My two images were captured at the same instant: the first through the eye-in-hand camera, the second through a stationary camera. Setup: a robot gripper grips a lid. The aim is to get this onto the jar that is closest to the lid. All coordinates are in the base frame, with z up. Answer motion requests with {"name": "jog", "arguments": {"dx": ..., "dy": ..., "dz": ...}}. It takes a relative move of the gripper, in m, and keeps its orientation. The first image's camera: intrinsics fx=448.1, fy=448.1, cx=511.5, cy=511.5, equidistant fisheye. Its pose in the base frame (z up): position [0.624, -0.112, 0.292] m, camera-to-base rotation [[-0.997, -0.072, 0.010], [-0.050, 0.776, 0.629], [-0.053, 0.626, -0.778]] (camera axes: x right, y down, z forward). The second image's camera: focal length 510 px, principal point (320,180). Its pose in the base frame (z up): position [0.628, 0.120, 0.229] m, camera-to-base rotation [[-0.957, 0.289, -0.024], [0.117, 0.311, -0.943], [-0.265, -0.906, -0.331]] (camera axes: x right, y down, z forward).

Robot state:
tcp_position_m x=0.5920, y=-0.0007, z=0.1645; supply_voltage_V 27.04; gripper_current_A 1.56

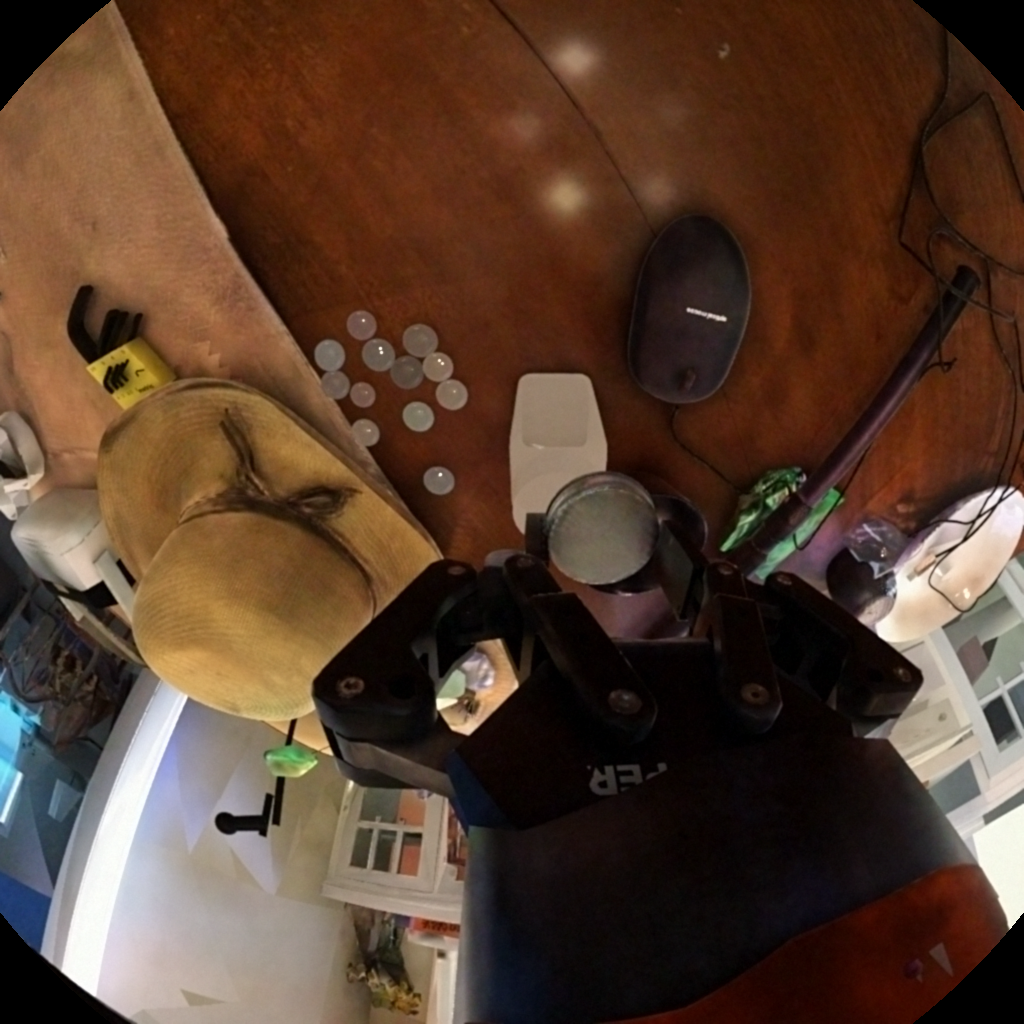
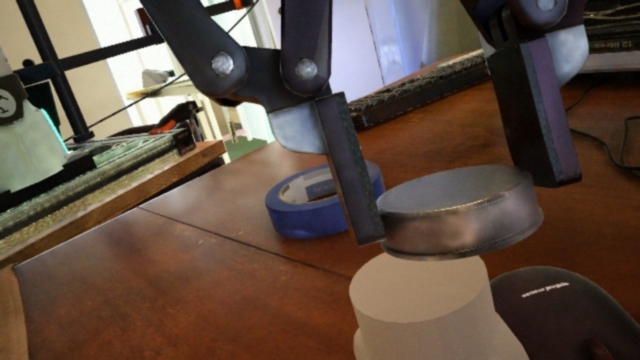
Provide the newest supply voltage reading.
27.04 V
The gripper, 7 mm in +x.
{"name": "jog", "arguments": {"dx": 0.0070, "dy": 0.0000, "dz": 0.0000}}
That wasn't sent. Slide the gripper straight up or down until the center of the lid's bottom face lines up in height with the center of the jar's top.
{"name": "jog", "arguments": {"dx": 0.0000, "dy": 0.0000, "dz": -0.0089}}
